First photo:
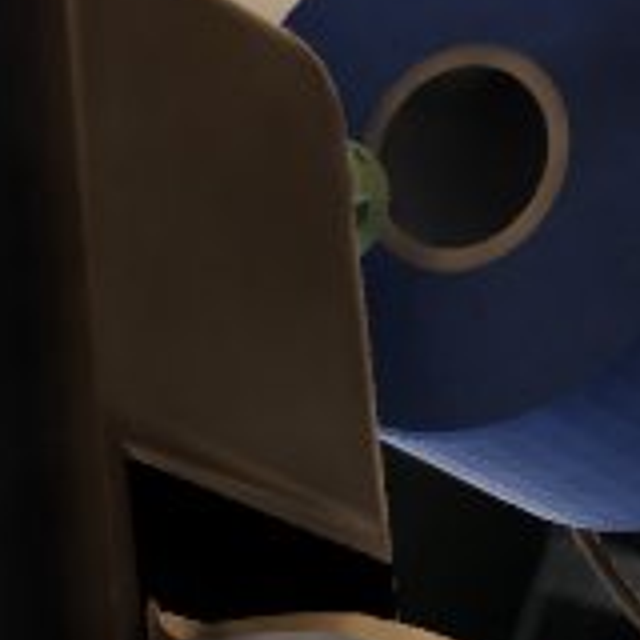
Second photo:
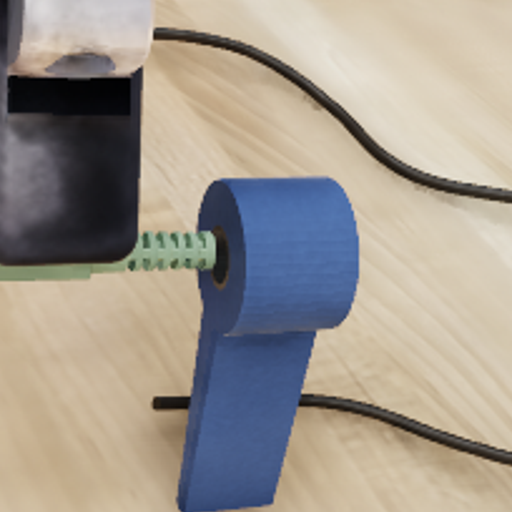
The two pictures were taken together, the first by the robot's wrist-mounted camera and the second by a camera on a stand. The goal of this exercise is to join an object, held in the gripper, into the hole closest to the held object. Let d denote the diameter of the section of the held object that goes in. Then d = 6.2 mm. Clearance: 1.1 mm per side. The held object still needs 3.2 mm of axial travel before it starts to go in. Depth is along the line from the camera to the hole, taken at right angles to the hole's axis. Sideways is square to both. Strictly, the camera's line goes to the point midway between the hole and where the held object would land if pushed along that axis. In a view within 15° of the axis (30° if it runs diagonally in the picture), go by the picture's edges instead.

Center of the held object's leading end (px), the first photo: (333, 206)
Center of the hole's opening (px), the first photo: (461, 156)
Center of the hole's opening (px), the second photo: (218, 257)
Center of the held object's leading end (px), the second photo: (209, 250)
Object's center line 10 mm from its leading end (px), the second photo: (146, 251)
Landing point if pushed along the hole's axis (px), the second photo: (229, 249)
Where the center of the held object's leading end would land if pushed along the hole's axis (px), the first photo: (368, 227)
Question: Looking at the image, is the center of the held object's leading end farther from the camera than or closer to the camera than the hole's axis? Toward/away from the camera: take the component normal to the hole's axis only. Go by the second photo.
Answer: Closer
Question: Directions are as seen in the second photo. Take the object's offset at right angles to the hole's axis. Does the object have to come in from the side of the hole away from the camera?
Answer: No
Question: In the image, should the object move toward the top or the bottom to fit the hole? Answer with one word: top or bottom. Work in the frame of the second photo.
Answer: bottom
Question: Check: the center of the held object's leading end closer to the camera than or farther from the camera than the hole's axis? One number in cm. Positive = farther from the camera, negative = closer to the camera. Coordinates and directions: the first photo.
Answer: 0.22
